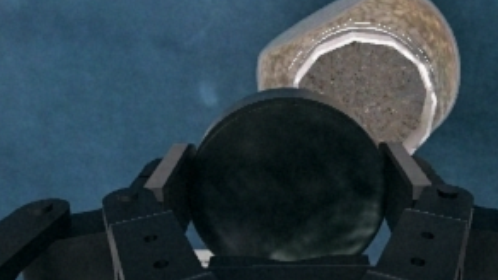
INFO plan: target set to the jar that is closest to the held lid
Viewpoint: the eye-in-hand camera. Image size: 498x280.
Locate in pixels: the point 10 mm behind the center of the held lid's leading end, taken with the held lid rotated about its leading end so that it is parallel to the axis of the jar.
(284, 192)

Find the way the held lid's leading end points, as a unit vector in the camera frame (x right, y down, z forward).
[-0.01, -0.23, 0.97]

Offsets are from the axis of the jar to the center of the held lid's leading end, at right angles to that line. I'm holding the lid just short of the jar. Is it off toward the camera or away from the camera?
It's off away from the camera.

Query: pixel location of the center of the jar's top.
(361, 109)

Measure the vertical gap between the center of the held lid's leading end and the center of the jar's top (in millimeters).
30.0

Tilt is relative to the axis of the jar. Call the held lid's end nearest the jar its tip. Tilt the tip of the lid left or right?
Right

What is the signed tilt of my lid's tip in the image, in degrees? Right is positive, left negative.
-6°

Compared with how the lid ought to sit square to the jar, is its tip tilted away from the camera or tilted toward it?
Away from the camera

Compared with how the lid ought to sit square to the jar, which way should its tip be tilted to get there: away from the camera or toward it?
Toward it

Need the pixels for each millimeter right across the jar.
2.6

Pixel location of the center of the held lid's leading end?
(287, 177)

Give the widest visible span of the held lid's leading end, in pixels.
185

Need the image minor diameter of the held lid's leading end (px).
171

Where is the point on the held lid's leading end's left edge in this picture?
(194, 177)

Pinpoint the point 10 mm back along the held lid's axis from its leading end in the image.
(287, 190)

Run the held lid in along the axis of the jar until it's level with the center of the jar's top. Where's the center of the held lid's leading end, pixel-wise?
(294, 142)
